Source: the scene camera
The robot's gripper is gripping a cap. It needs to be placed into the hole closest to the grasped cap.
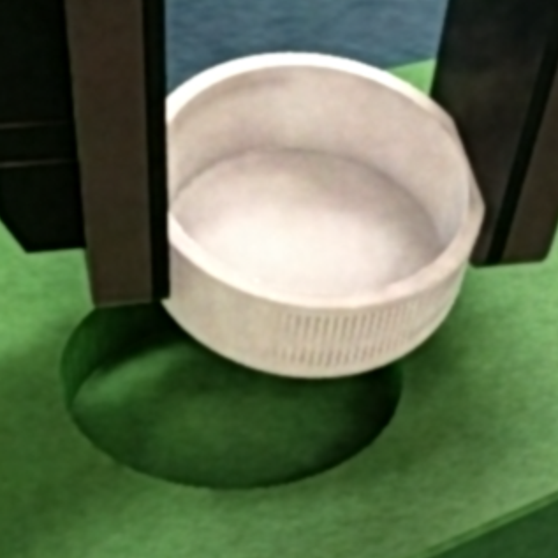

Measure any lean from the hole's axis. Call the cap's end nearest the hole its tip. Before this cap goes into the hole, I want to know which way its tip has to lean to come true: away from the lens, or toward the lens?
Toward the lens

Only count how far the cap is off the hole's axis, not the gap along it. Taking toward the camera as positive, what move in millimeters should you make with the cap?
9 mm

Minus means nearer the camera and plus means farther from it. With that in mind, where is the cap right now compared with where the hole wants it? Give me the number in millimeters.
+9 mm

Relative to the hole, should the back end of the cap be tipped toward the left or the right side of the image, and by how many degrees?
Toward the left side, 3 degrees

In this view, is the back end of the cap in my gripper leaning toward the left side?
No

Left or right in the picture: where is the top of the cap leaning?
Right

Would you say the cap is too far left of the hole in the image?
No
